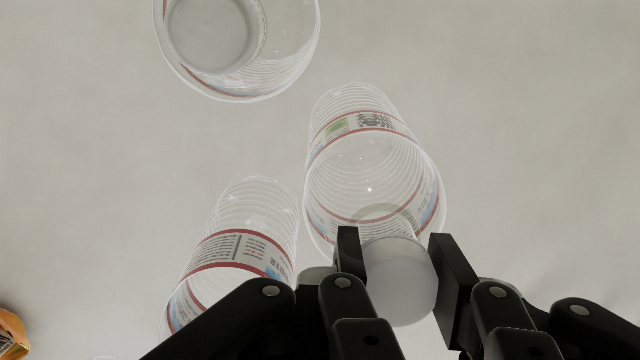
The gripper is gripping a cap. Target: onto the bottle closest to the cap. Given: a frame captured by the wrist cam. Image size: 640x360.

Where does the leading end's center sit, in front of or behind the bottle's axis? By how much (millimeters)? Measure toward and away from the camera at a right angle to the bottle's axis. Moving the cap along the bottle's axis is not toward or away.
behind, 1.8 mm
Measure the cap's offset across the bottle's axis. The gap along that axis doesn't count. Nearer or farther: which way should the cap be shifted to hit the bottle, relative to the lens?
Nearer
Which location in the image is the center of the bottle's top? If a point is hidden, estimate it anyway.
(382, 239)
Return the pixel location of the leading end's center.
(390, 269)
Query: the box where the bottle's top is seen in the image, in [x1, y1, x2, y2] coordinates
[343, 204, 420, 273]
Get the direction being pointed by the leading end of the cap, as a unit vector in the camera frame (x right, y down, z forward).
[-0.01, -0.34, 0.94]
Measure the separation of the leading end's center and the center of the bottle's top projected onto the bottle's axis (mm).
18.7 mm
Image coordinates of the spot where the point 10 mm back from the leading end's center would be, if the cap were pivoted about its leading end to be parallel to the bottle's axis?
(394, 286)
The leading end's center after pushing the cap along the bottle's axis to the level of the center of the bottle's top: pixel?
(383, 243)
